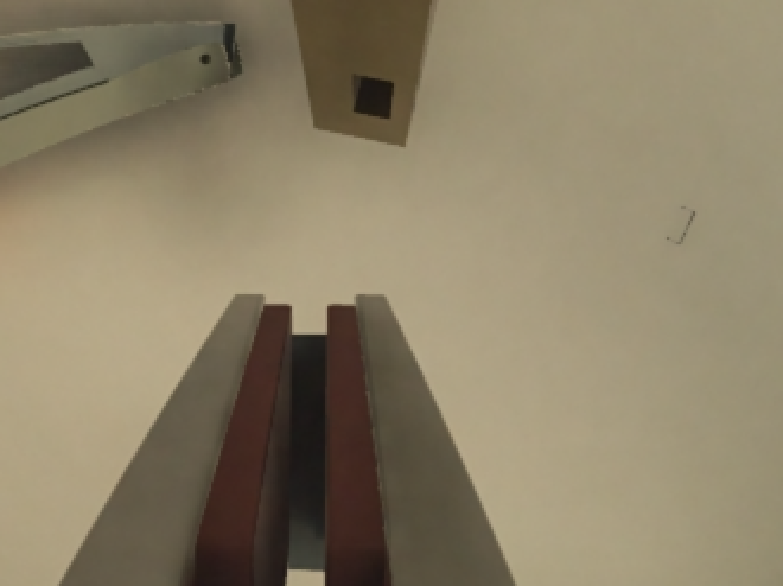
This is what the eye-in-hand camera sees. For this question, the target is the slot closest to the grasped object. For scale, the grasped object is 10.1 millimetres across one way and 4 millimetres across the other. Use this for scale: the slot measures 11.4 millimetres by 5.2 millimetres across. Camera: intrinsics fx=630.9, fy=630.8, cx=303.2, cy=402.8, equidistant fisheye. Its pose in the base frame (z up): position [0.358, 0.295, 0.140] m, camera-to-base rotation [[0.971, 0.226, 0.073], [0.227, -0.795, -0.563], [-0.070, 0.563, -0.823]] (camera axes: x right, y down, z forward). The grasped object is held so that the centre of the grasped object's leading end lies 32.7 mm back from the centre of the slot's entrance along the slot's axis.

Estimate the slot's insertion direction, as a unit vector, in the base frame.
[0.00, 0.85, -0.53]
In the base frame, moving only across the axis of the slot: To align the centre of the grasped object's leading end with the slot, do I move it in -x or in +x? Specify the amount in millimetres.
0 mm
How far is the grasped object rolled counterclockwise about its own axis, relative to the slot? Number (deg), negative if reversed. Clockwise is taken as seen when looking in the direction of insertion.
4
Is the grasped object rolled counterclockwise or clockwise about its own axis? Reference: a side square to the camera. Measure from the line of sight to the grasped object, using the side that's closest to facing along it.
Counterclockwise
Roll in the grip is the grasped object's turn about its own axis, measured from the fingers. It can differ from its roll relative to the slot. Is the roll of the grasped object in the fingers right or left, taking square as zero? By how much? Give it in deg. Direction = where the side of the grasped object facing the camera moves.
7° left
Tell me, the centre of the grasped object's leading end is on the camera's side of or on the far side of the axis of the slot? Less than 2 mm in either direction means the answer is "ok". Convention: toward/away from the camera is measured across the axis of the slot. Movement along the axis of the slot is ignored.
Camera's side
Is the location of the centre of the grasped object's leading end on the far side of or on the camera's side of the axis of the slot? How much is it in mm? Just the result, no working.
5 mm to the camera's side
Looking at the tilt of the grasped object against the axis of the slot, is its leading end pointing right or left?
Left
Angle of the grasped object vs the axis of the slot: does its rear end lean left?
No
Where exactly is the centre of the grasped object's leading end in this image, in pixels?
(314, 335)
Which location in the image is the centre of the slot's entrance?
(372, 98)
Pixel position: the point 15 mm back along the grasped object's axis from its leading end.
(313, 466)
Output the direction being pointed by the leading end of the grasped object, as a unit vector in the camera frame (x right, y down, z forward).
[0.01, -1.00, -0.06]
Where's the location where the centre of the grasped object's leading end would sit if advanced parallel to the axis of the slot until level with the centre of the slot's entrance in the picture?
(376, 82)
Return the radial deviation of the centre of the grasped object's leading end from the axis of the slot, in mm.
5
